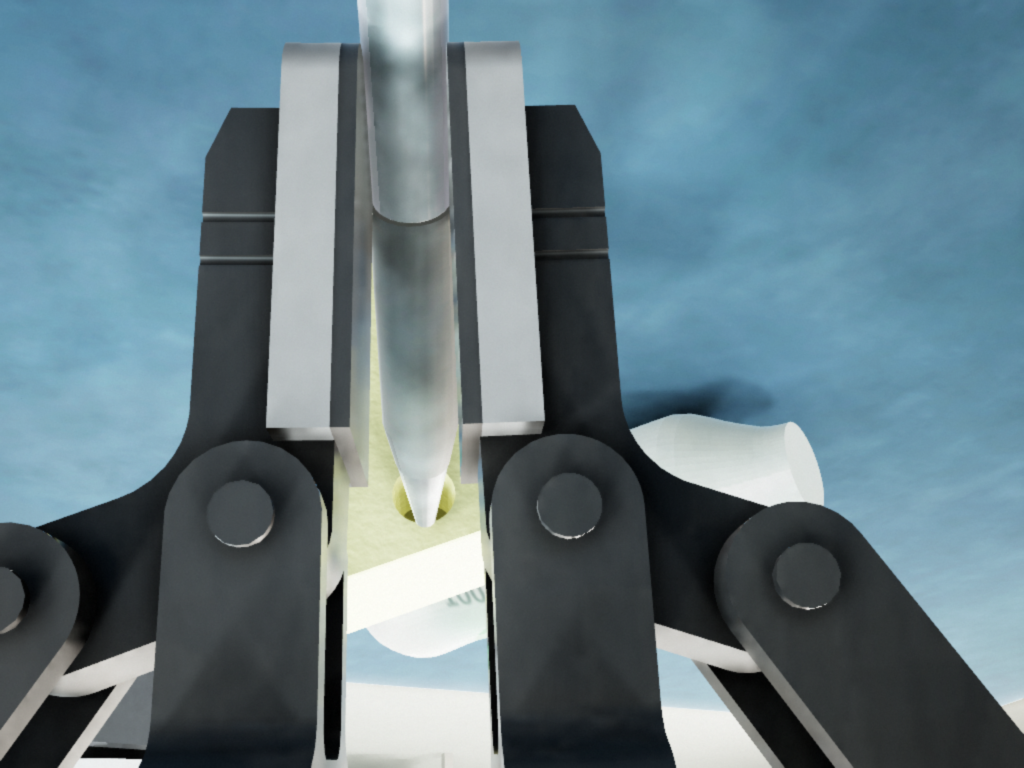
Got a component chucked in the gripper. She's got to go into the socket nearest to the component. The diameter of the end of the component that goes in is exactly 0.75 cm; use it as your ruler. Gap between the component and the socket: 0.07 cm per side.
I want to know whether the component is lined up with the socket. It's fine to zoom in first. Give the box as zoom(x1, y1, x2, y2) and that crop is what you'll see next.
zoom(250, 300, 570, 620)
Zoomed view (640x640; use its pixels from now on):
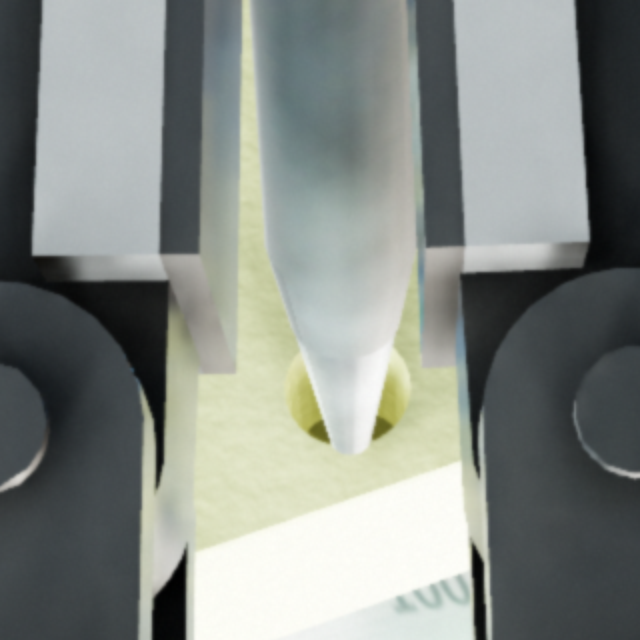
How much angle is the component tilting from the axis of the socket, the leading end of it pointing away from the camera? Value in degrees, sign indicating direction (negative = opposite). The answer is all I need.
-15
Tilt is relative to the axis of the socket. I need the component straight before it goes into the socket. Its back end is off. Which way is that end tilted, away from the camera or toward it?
Away from the camera.
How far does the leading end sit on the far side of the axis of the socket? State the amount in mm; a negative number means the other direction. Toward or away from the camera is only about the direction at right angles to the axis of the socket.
-4.3
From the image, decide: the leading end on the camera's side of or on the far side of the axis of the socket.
Camera's side
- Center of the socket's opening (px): x=347, y=387
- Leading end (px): x=350, y=438
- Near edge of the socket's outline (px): x=351, y=446
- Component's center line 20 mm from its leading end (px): x=342, y=245
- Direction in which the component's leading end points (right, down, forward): [-0.03, 0.70, 0.72]
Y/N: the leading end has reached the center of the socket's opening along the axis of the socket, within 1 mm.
Yes
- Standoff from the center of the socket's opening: 0.9 mm
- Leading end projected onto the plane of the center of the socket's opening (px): x=351, y=443
